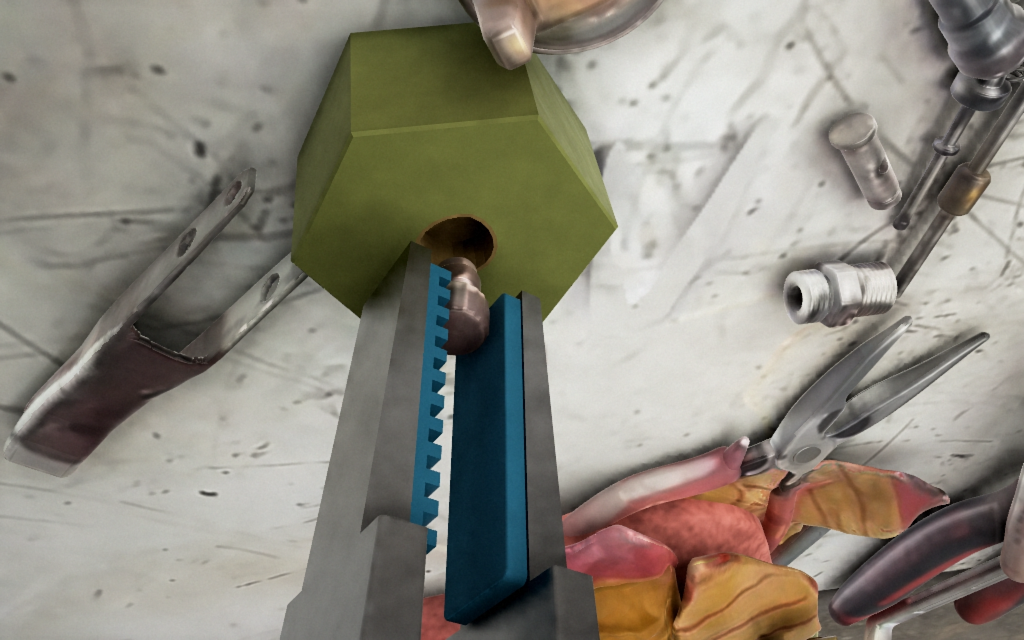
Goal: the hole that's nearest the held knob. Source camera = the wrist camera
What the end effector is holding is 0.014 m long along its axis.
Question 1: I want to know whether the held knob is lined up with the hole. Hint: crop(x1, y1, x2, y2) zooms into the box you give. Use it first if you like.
crop(380, 190, 550, 360)
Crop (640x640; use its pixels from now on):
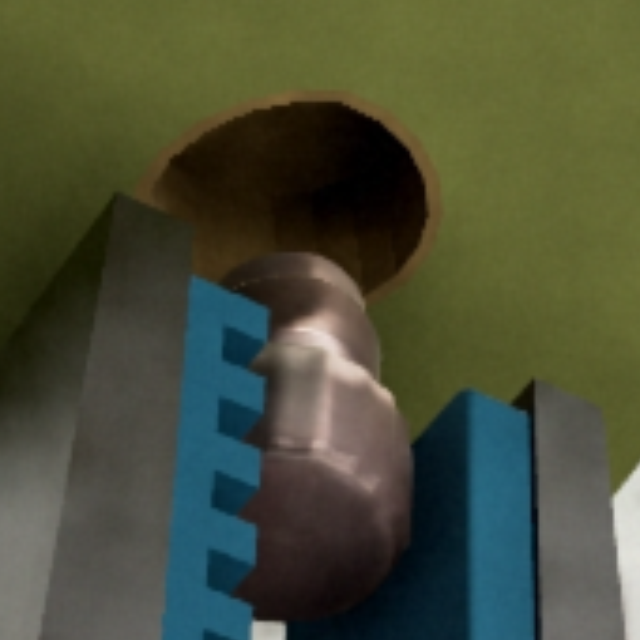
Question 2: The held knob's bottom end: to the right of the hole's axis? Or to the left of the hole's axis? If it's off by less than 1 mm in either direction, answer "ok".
ok
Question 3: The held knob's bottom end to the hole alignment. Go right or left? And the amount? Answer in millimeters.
right, 0.7 mm
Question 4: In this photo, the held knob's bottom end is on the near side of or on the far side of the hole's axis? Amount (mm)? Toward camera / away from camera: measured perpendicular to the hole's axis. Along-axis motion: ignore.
far side, 1.7 mm
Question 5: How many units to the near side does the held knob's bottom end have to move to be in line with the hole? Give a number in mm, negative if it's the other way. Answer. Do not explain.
+1.7
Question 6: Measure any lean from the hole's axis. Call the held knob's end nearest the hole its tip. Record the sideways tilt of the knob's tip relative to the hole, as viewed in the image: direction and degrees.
Right, 7°
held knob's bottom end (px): [287, 307]
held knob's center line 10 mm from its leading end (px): [280, 473]
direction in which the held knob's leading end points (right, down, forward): [-0.01, -0.74, 0.67]
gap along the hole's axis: 4.4 mm
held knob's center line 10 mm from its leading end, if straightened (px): [308, 470]
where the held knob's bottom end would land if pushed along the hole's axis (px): [279, 240]
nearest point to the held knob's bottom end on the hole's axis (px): [299, 277]
